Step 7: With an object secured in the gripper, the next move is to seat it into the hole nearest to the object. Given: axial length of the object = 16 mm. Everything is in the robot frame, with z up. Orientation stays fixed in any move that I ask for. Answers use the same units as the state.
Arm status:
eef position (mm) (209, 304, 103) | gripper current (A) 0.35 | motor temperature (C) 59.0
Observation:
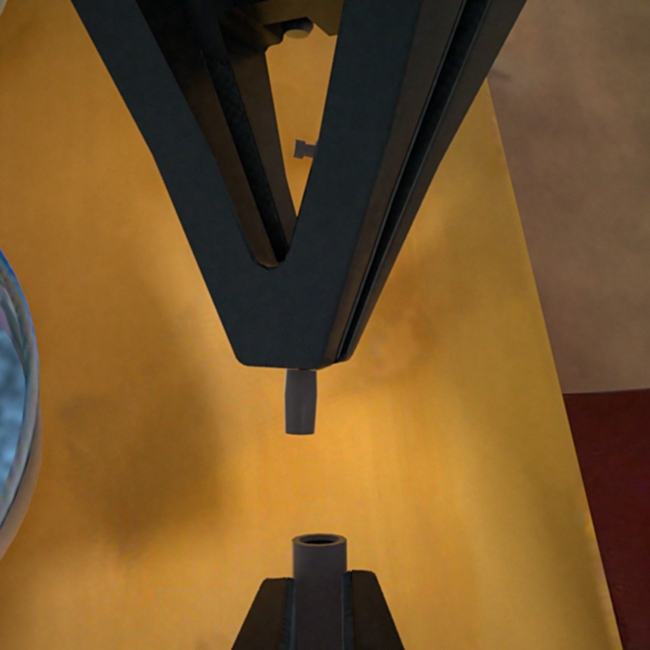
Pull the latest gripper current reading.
0.35 A
